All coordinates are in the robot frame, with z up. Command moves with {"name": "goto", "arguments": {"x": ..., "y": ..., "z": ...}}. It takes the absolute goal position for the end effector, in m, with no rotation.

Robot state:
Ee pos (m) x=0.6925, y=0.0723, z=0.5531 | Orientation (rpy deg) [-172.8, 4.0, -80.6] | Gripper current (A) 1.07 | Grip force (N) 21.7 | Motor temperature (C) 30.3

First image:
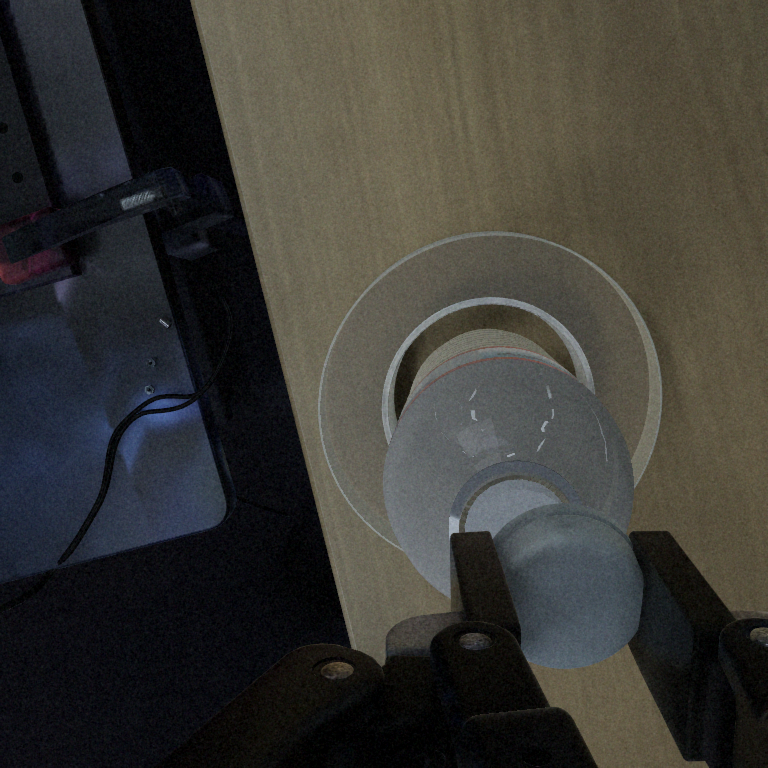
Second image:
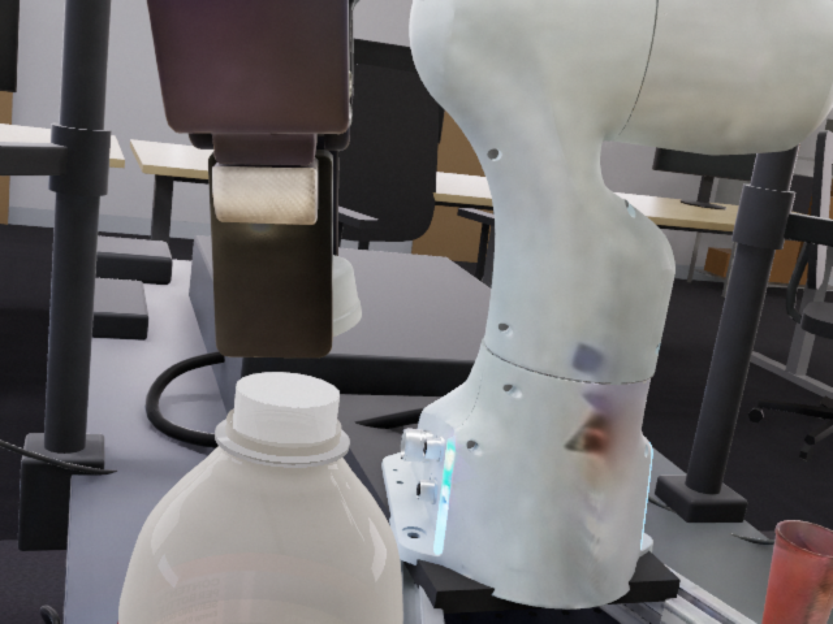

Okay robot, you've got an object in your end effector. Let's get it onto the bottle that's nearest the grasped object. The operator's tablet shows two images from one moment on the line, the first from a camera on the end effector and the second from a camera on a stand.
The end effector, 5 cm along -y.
{"name": "goto", "arguments": {"x": 0.6925, "y": 0.0223, "z": 0.5531}}
